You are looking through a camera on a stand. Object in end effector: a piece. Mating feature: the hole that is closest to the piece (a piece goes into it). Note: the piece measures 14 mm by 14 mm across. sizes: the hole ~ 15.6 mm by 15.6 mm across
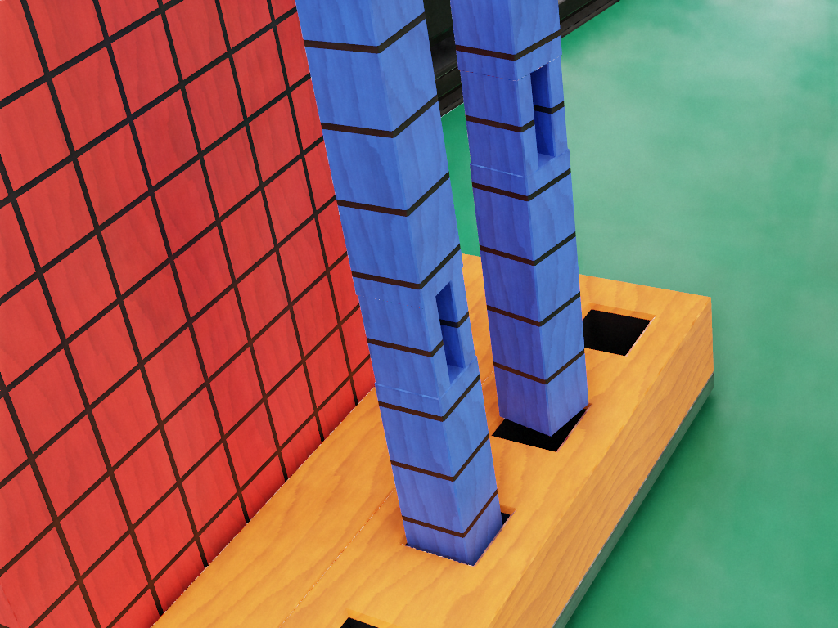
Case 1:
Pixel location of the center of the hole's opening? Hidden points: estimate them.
[538, 418]
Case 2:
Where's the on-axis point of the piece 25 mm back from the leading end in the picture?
[534, 312]
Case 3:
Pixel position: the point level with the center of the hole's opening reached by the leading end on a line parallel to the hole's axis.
[544, 413]
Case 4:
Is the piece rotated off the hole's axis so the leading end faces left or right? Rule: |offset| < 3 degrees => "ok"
ok
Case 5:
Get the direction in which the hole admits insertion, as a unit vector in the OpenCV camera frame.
[0.15, 0.83, 0.54]
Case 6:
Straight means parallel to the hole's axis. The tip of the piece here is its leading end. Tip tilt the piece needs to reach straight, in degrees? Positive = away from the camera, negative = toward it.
+2.1°
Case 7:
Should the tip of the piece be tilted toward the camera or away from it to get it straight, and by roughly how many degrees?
Away from the camera, 2.1°
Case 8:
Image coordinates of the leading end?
[544, 410]
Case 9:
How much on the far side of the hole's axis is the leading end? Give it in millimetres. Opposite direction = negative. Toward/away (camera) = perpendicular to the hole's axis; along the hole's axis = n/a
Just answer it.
1.6
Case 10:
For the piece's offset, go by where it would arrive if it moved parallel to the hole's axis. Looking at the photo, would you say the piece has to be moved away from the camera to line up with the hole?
No
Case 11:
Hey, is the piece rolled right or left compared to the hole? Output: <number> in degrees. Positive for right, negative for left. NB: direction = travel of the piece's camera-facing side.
-10.4
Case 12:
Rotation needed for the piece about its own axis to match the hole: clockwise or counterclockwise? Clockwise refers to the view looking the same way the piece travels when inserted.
Counterclockwise
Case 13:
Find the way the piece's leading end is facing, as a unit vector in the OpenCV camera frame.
[0.13, 0.85, 0.51]
